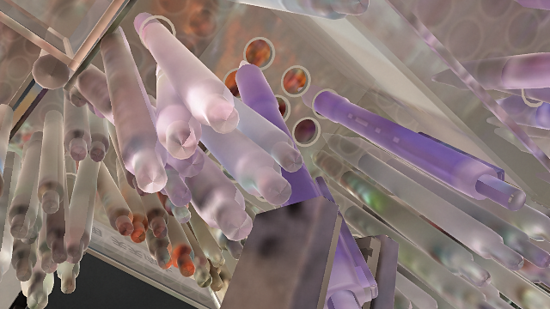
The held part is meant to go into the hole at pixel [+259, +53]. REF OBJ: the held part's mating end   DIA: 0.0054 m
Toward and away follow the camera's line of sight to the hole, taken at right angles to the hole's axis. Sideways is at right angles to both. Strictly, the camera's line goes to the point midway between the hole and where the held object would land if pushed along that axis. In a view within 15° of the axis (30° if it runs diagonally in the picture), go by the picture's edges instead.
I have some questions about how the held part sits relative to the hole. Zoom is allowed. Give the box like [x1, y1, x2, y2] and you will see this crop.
[210, 10, 320, 120]
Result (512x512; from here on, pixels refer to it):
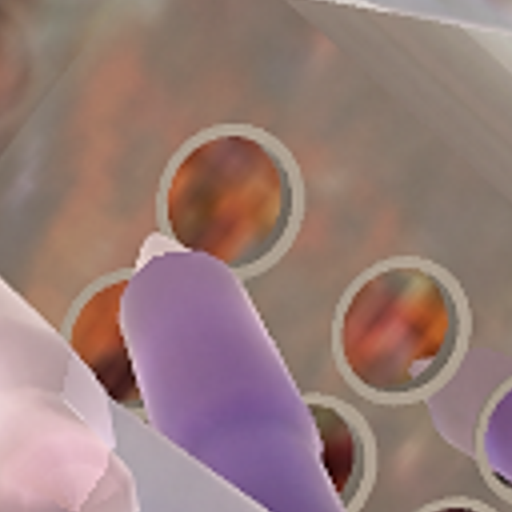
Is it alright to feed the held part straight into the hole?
No. Swing the held part's rear end 13.6 deg up in the image and 3.0 deg away from the camera, pivoting on its leading end. Move the held part 6 mm up in the image and 6 mm away from the camera. Then guide it straight in.
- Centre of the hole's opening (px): (231, 203)
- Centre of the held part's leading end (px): (153, 240)
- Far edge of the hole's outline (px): (286, 231)
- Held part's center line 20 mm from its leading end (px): (190, 329)
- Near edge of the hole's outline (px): (175, 174)
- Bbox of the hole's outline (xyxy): [168, 136, 292, 268]
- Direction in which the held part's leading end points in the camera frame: [-0.19, -0.49, 0.85]
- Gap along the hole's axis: 4 mm
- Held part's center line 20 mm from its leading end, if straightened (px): (230, 282)
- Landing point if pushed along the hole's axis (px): (140, 233)
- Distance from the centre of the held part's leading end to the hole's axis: 9 mm
